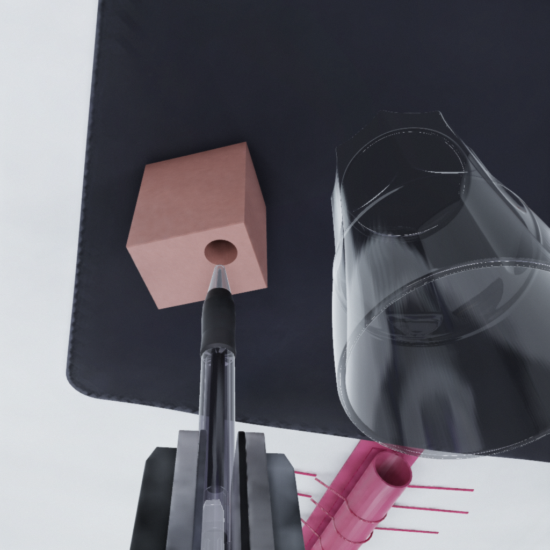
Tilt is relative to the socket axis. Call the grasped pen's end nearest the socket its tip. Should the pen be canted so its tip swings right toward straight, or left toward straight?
Right
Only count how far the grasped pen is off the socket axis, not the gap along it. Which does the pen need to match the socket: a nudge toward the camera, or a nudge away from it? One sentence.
It needs a nudge away from the camera.
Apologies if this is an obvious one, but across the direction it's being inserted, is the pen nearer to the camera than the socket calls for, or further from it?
nearer
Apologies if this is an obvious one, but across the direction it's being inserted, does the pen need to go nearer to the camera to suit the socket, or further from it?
further
